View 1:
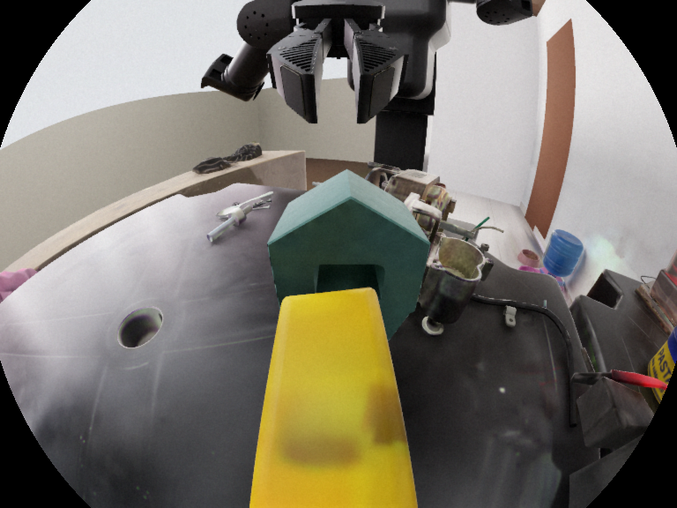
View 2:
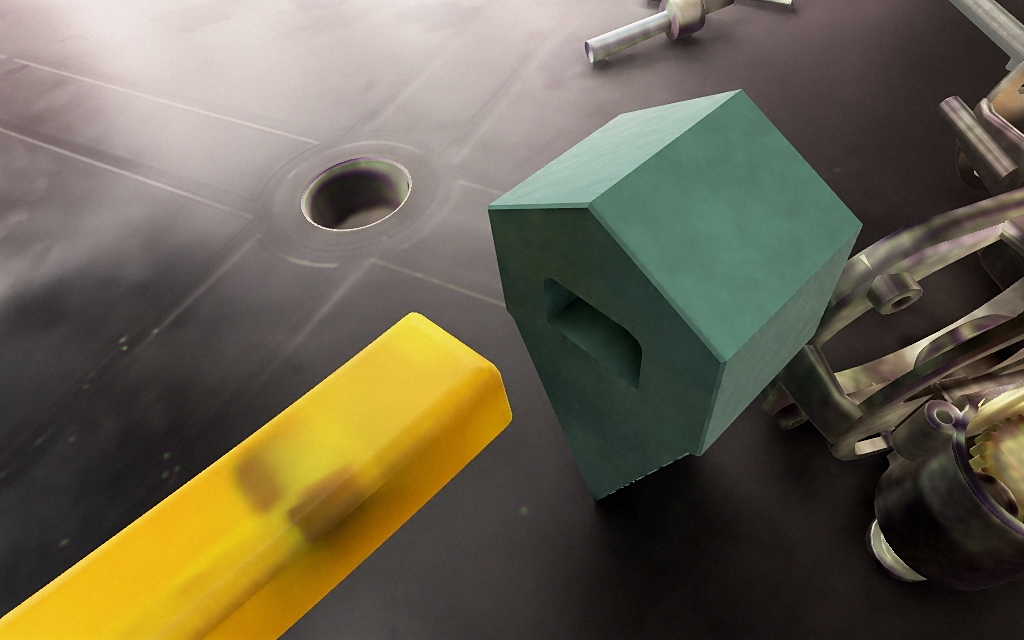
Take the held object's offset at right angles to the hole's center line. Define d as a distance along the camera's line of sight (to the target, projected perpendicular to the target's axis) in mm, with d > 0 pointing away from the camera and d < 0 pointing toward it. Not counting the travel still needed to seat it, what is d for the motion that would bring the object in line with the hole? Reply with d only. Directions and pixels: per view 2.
6.4
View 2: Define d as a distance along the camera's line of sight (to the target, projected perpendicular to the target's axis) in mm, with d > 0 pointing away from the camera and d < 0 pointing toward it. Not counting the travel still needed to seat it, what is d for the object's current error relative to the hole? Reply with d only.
-6.4
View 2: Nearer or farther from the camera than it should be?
nearer
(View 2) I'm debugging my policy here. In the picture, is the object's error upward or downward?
Upward
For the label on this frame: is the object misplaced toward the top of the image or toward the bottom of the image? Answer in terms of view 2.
Top
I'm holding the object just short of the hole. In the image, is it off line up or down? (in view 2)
up
